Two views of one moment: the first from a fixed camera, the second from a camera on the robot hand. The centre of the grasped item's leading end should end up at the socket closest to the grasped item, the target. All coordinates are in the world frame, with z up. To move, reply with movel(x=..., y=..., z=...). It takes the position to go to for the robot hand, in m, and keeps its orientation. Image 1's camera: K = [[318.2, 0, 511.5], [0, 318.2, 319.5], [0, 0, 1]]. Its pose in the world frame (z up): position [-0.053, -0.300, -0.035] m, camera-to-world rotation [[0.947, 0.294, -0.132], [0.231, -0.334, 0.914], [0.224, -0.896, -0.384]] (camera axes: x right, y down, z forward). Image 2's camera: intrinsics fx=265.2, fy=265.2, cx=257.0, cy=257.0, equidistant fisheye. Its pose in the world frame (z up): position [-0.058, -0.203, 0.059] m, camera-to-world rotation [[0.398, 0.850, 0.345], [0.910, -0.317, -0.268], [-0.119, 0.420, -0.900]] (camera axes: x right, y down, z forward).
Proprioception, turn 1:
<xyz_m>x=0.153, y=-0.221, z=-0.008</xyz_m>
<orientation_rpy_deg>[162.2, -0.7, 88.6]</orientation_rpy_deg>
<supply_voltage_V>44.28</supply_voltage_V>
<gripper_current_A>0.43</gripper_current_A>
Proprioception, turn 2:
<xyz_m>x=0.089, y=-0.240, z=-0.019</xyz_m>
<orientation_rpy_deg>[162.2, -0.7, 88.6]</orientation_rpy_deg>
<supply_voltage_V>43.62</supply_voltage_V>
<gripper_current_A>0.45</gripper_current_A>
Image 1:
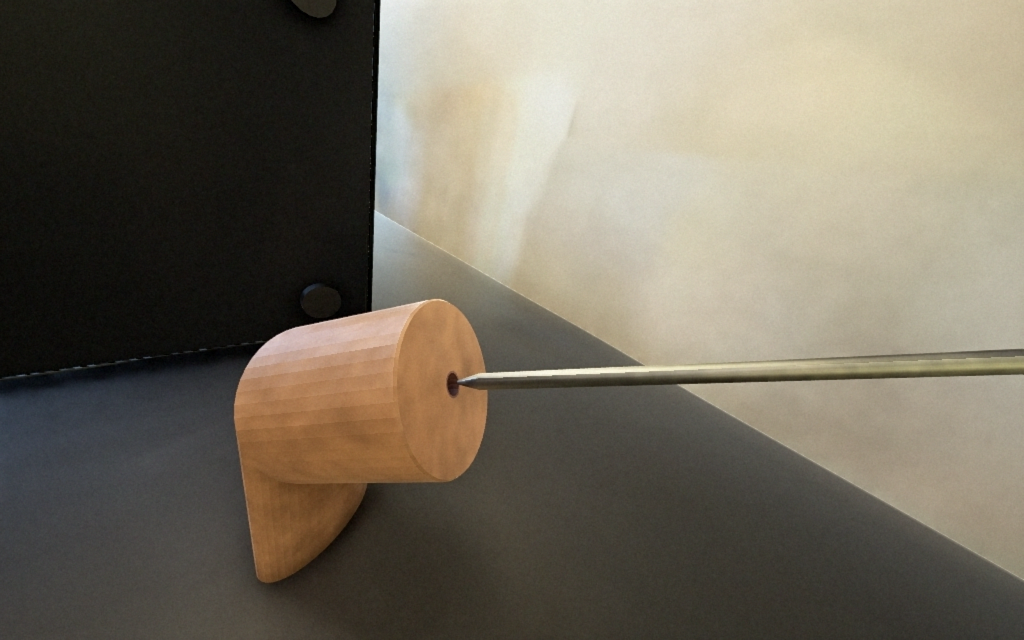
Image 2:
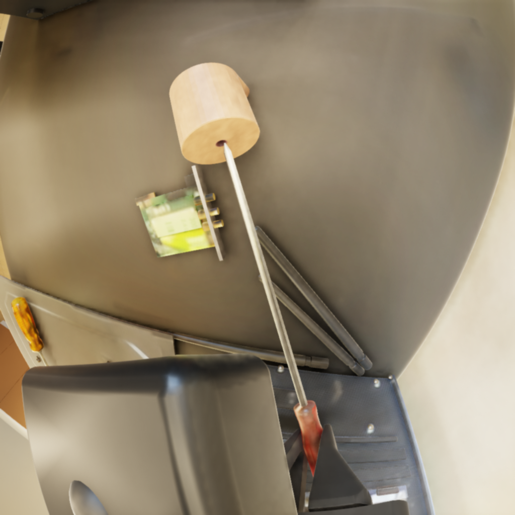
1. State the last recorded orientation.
[162.2, -0.7, 88.6]
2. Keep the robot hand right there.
movel(x=0.089, y=-0.240, z=-0.019)
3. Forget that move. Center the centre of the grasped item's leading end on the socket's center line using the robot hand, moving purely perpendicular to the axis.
movel(x=0.089, y=-0.242, z=-0.019)
